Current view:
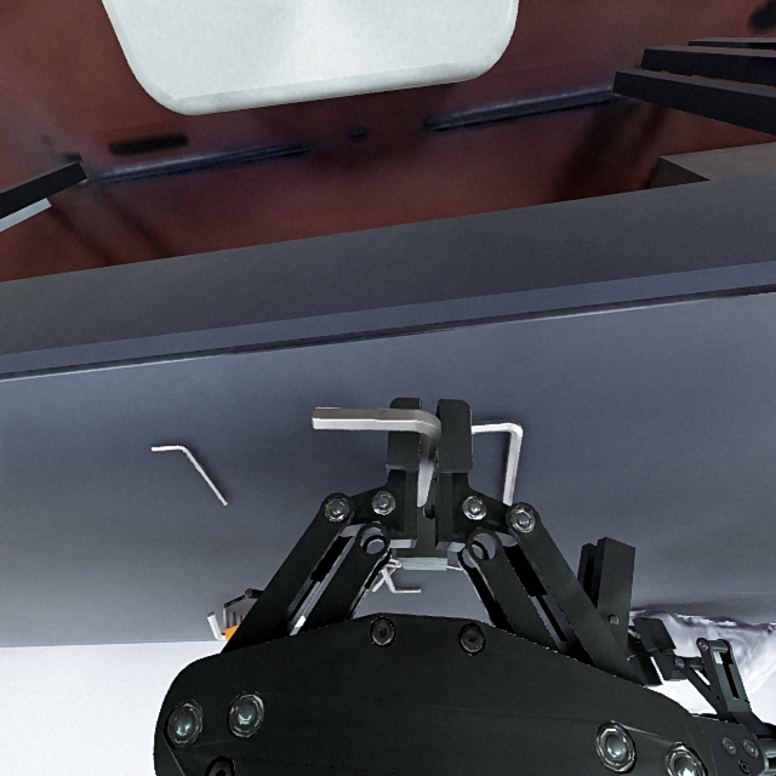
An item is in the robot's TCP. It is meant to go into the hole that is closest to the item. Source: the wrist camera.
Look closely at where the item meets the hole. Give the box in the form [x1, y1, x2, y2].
[370, 460, 500, 590]
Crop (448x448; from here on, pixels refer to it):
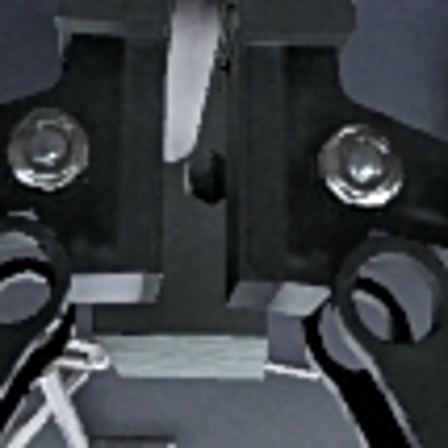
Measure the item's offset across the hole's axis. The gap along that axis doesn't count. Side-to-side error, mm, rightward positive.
-3.9 mm
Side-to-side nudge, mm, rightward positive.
3.9 mm
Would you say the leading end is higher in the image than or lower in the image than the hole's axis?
Lower
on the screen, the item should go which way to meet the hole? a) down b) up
b
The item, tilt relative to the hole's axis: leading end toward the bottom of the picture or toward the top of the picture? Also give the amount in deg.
Up, 1°
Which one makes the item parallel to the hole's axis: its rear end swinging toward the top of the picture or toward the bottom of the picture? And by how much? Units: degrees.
Up, 1°
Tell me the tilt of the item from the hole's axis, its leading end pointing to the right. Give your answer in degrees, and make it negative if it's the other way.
-5
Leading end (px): [171, 138]
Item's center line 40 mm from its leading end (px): [190, 15]
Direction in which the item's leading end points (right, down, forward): [0.03, 0.50, 0.86]
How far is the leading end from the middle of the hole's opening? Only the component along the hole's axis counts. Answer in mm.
Unclear from nearly end-on: about 22 to 41 mm. A look from the side would settle it.
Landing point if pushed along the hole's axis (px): [181, 199]
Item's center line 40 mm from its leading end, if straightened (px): [148, 11]
